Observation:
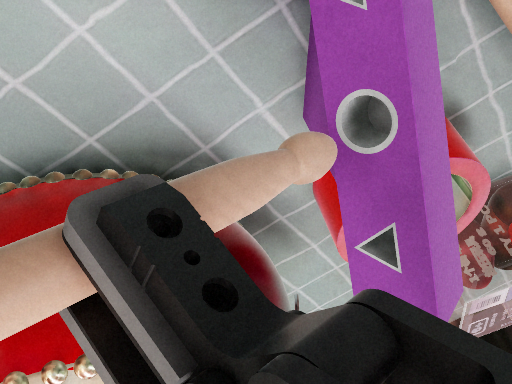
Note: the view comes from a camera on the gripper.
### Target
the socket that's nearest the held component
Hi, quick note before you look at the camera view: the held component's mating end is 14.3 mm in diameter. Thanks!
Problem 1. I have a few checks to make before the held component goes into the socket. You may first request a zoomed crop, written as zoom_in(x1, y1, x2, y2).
zoom_in(190, 20, 450, 280)
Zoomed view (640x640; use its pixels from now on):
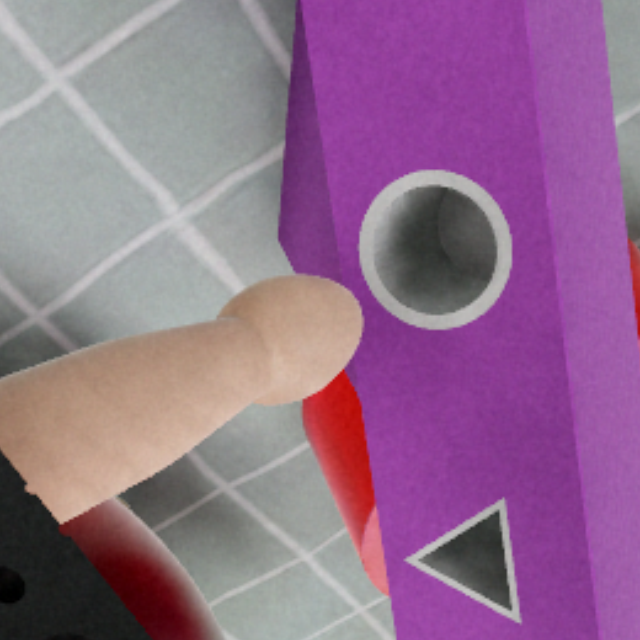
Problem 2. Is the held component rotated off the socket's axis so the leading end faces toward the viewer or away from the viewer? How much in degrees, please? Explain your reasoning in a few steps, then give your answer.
If it were straight, the held component would be seen about 26° from end-on
It's seen about 40° from end-on
Its rear end leans 40 - 26 = 14° away from the viewer, so its leading end points toward the viewer
Answer: Toward, 14°
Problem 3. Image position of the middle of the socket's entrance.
(433, 250)
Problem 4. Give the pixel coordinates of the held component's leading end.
(342, 312)
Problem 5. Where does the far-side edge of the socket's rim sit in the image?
(378, 276)
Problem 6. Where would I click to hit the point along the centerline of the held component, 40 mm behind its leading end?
(103, 418)
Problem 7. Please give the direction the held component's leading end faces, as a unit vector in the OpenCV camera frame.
[0.68, -0.32, 0.66]
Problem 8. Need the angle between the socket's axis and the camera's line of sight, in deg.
22°
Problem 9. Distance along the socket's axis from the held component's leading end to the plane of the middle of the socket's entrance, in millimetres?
33.7 mm
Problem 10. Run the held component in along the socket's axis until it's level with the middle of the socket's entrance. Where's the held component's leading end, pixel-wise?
(440, 265)
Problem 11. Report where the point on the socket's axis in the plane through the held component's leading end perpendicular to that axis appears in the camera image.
(334, 294)
